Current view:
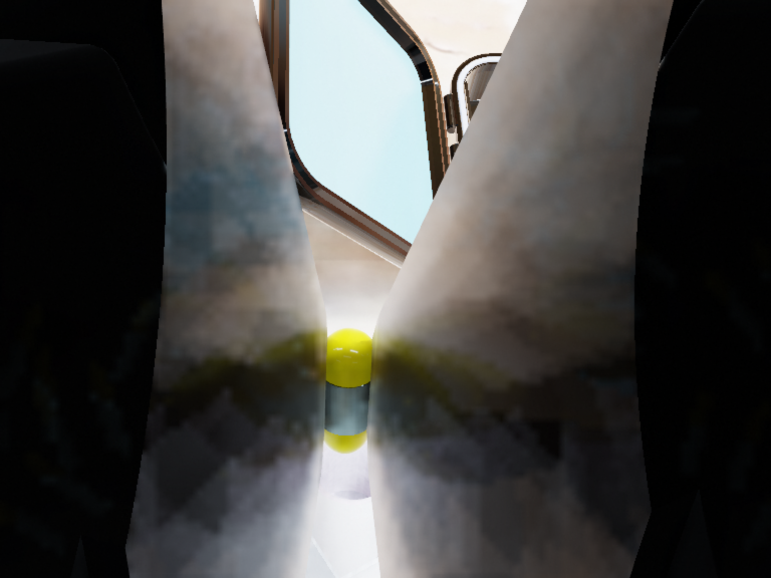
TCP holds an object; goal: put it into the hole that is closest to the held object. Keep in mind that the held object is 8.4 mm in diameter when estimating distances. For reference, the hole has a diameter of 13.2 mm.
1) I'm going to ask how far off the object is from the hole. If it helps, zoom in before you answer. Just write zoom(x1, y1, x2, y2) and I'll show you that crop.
zoom(180, 248, 510, 578)
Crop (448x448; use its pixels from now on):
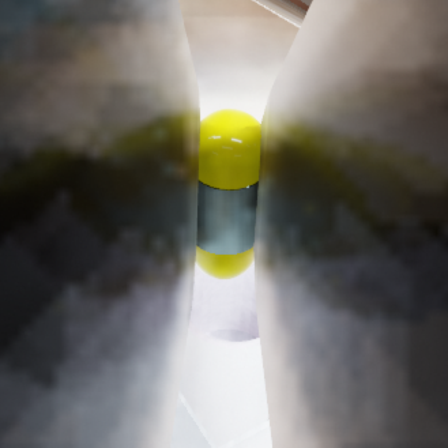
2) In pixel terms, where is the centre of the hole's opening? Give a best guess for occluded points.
x=234, y=301
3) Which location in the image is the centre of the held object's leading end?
x=223, y=269
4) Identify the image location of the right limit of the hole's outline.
x=284, y=305
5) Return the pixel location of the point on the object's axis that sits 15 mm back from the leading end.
x=228, y=167
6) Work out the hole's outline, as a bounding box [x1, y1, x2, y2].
[184, 264, 284, 341]
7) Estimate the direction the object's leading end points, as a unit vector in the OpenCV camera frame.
[-0.07, 0.85, 0.52]
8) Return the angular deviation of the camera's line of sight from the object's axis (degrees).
45°
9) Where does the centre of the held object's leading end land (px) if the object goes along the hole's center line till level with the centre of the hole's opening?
x=217, y=345
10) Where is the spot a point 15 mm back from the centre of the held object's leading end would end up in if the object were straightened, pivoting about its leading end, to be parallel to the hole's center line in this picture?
x=231, y=168
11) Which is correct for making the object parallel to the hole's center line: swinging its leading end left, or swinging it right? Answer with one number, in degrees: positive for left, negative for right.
+1
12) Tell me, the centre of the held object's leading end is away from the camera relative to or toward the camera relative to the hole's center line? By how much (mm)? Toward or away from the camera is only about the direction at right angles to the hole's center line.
toward, 7.4 mm
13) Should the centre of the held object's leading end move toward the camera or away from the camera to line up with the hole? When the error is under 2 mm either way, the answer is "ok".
away
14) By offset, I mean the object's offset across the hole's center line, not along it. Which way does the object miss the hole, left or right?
left
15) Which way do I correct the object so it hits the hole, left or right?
right
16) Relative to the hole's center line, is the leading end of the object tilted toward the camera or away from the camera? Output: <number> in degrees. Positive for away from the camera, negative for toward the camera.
0
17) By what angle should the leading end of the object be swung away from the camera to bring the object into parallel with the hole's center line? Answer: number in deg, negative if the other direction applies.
0
